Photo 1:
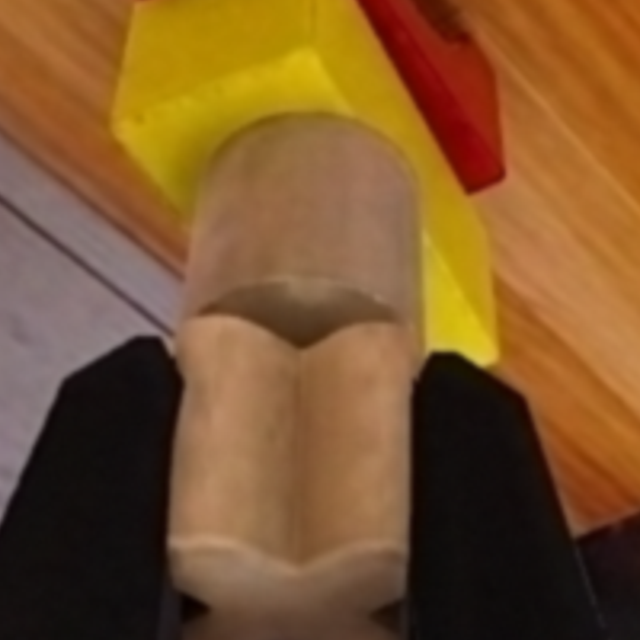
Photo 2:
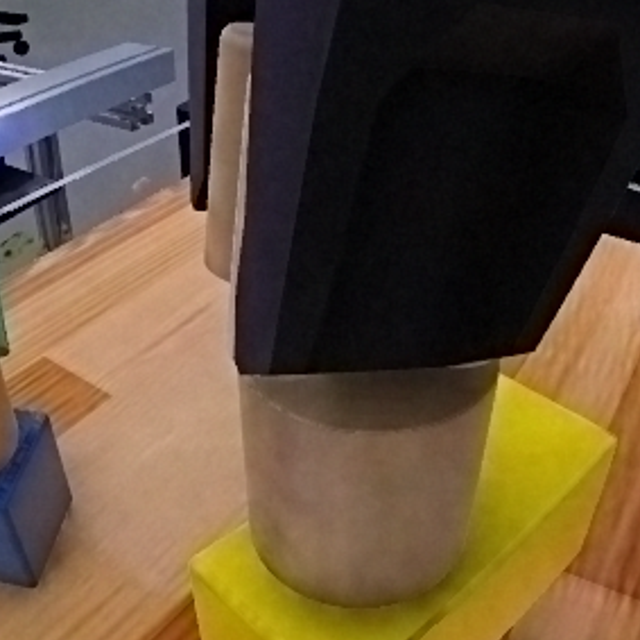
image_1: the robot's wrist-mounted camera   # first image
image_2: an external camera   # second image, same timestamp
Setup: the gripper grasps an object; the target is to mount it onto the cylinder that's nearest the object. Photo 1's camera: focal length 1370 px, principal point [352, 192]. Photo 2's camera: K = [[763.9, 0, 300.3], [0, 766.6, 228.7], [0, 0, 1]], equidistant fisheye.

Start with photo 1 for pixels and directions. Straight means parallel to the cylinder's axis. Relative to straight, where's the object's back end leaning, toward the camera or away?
It's leaning away from the camera.
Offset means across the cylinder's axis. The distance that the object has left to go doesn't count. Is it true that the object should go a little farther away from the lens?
Yes
